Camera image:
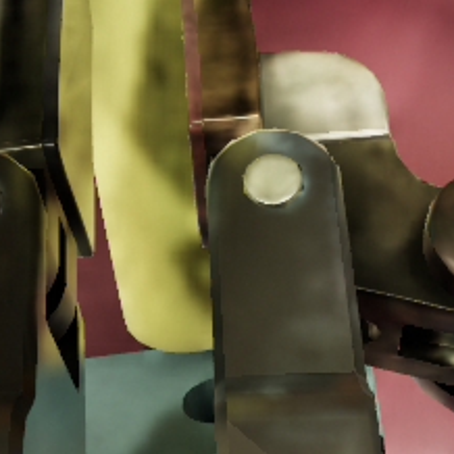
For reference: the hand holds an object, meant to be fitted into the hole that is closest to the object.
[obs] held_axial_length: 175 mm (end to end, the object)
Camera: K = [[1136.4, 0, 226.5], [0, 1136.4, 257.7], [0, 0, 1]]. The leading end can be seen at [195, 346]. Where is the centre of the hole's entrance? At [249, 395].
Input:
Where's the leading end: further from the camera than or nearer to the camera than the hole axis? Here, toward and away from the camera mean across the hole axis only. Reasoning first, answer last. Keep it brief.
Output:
Leading end at [195, 346], hole at [249, 395]
Gap along the axis ≈ 3.0 mm
Pushed straight in, it lands at [198, 357]
Its miss has a component of 49.8 px further from the camera
Scale that way ≈ 5.06 px/mm
Offset = 49.8 / 5.06 = 9.8 mm
Answer: Further
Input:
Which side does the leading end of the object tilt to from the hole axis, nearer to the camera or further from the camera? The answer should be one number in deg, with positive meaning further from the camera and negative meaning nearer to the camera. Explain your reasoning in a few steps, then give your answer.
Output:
If it were straight, the object would be seen about 39° from end-on
It's seen about 43° from end-on
Its tail end leans 43 - 39 = 4° further from the camera, so its leading end points nearer to the camera
Answer: -4
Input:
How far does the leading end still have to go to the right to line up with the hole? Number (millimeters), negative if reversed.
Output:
6.3
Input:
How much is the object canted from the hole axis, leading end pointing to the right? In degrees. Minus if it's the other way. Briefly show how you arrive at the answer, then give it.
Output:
Leading end at [195, 346]
50 mm back along its center line: [152, 84]
If it were straight, that would be at [126, 104]
The difference has a component of 30.2 px to the right
At about 7.85 px/mm, that's 30.2 / 7.85 = 3.8 mm
Its tail end leans asin(3.8 / 50) = 4° that way, so its leading end points to the left
Answer: -4
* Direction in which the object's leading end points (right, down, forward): [0.09, 0.73, 0.68]
